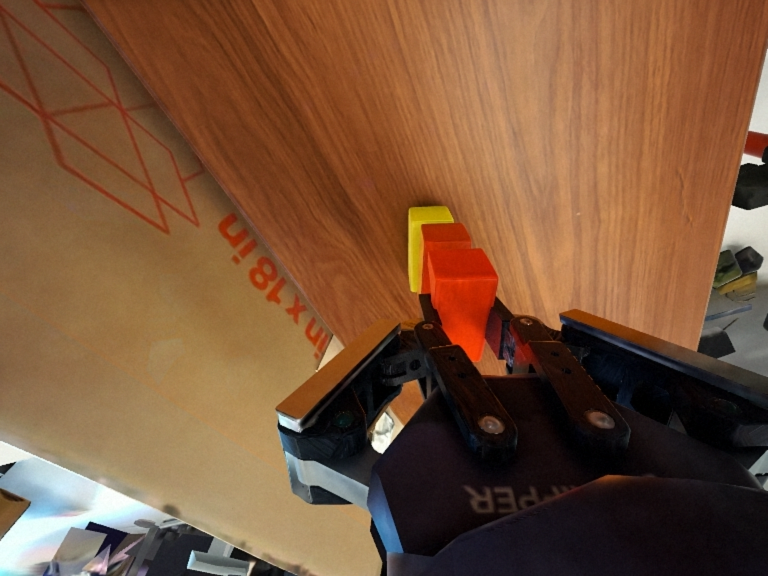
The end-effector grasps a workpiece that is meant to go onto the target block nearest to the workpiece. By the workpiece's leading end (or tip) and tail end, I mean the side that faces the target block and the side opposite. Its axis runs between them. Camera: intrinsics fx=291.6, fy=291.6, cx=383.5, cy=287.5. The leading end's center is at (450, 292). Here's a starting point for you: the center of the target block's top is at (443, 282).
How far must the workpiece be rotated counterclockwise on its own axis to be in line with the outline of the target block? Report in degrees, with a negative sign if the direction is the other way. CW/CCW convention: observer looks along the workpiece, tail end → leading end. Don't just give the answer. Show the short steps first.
Across its leading end, its midline runs from (425, 293) to (475, 291)
Matched to the target block, that would run from (425, 292) to (474, 291)
So it's rolled about 1° counterclockwise
Final answer: -1

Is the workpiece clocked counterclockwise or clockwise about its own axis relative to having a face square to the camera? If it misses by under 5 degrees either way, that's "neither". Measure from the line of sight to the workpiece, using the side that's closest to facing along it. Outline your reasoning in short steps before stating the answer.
Across its leading end, its midline runs from (425, 293) to (475, 291)
Square to the camera, that would run from (426, 298) to (474, 285)
So it's rolled about 17° clockwise
Final answer: Clockwise

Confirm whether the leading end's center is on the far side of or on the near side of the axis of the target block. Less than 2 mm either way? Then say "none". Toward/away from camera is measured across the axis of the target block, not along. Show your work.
Leading end at (450, 292), target block at (443, 282)
Gap along the axis ≈ 15.9 mm
Pushed straight on, it lands at (446, 277)
Its miss has a component of 4.2 px to the near side
Scale that way ≈ 1.26 px/mm
Offset = 4.2 / 1.26 = 3.3 mm
Final answer: Near side
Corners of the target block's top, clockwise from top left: (423, 241), (472, 239), (460, 317), (419, 317)
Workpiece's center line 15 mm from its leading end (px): (455, 308)
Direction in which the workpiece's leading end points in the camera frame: [0.00, -0.59, 0.81]
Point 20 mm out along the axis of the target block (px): (449, 301)
